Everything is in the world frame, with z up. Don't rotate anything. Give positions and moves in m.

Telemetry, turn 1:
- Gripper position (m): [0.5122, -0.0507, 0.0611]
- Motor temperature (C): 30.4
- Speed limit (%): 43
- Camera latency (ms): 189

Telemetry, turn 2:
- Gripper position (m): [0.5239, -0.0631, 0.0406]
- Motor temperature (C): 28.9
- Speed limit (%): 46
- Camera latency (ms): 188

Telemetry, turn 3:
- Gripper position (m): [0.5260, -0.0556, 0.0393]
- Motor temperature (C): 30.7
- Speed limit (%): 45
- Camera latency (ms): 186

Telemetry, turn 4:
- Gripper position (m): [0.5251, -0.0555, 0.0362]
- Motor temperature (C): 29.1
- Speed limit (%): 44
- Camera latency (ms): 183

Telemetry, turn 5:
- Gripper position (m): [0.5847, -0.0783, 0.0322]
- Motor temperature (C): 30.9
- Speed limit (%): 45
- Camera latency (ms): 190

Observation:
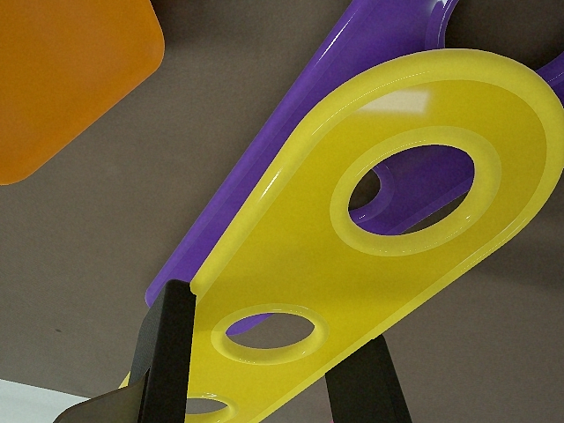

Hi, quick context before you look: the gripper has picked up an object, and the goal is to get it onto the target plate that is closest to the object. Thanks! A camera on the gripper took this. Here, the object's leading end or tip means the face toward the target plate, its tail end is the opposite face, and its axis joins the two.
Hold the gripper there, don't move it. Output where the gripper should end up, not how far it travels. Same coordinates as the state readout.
[0.5847, -0.0783, 0.0322]
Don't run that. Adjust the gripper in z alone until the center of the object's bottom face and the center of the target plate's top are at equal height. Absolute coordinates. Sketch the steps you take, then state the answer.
Now at [0.5847, -0.0783, 0.0322]
Move by [0.0000, 0.0000, -0.0301]
x: 0.5847 + 0.0000 = 0.5847
y: -0.0783 + 0.0000 = -0.0783
z: 0.0322 - 0.0301 = 0.0021
Answer: [0.5847, -0.0783, 0.0021]
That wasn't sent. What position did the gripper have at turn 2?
[0.5239, -0.0631, 0.0406]
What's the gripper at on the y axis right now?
-0.0783 m
